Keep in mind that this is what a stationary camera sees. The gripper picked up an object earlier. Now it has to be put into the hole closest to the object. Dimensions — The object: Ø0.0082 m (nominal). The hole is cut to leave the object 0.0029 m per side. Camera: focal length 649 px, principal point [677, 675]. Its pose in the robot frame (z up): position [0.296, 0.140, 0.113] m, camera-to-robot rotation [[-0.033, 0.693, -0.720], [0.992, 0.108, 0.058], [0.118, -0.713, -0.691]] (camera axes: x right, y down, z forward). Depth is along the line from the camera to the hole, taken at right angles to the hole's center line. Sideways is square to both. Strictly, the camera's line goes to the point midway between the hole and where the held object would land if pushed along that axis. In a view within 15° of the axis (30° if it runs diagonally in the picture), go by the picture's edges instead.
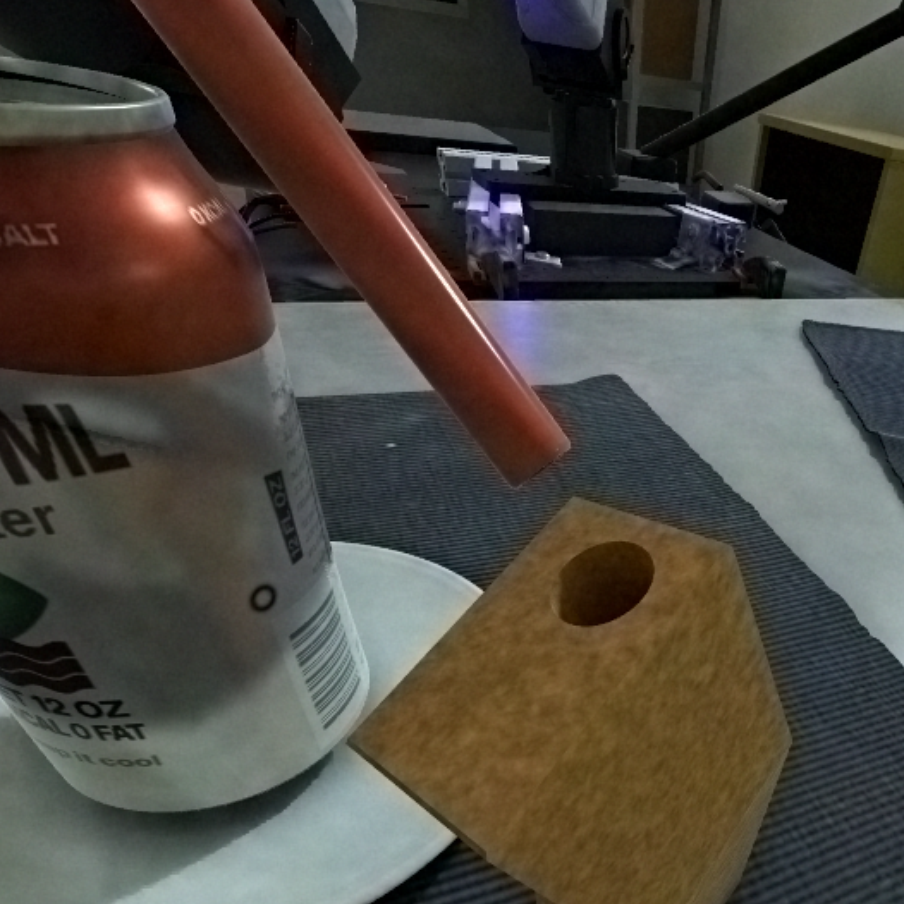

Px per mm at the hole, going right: 7.9
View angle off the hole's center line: 48°
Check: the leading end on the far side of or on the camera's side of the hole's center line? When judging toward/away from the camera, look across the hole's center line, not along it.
Far side
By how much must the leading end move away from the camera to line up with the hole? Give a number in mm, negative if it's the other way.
-3.0
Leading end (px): [543, 468]
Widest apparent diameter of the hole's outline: 112 px
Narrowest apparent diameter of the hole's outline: 75 px
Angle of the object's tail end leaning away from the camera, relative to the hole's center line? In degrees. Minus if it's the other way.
+33
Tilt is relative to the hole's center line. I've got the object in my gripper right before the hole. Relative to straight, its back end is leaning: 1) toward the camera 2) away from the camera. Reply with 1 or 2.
2
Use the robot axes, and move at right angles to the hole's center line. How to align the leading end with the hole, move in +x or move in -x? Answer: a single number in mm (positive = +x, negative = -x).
+2.9
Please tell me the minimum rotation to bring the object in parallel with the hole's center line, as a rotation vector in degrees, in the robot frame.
[-20, 23, 14]
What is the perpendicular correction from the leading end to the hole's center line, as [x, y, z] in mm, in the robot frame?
[2.9, 0.8, -0.3]
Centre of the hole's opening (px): [601, 582]
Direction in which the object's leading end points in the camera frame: [0.57, 0.75, 0.32]
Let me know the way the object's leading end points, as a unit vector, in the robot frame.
[0.27, 0.67, -0.69]
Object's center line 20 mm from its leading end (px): [414, 297]
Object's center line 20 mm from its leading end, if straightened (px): [438, 282]
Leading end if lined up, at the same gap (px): [545, 484]
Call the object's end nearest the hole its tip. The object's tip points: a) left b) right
b
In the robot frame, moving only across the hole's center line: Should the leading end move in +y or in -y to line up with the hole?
+y
